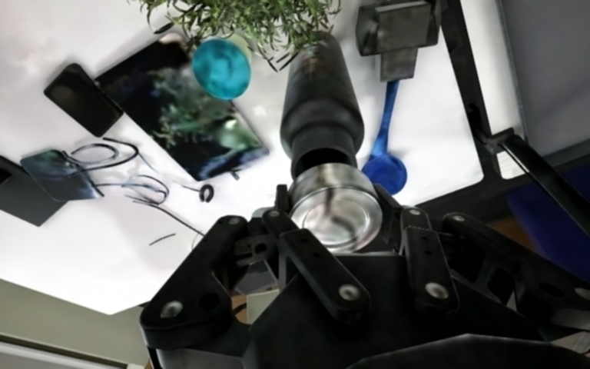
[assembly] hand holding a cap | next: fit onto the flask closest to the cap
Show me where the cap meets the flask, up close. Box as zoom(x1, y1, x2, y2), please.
zoom(230, 100, 400, 270)
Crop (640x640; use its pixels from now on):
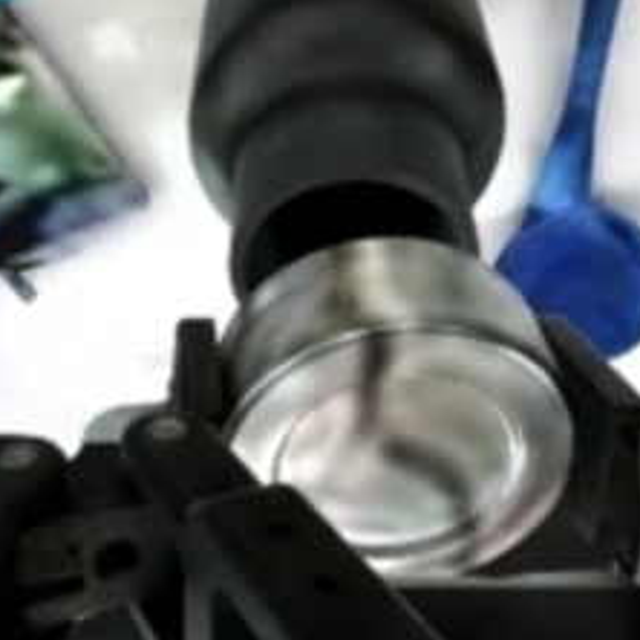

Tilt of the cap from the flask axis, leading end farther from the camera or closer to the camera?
Farther

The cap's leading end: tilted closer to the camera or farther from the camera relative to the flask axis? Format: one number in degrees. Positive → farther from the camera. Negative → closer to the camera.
7

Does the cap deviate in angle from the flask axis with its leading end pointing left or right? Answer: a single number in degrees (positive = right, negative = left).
-6

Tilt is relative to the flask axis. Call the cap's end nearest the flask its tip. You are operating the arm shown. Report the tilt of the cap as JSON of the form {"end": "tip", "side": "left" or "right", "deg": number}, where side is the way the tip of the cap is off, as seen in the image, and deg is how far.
{"end": "tip", "side": "left", "deg": 6}

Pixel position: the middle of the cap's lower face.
(373, 377)

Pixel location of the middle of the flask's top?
(353, 272)

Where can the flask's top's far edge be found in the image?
(360, 360)

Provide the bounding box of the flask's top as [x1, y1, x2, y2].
[228, 167, 481, 359]

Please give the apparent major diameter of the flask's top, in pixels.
254

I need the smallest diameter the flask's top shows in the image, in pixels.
192

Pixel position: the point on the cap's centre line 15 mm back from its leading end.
(388, 436)

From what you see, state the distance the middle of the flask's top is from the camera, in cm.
18.4 cm

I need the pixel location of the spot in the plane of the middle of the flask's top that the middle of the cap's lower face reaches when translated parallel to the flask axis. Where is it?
(365, 274)

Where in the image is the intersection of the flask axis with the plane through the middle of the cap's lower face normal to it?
(360, 374)
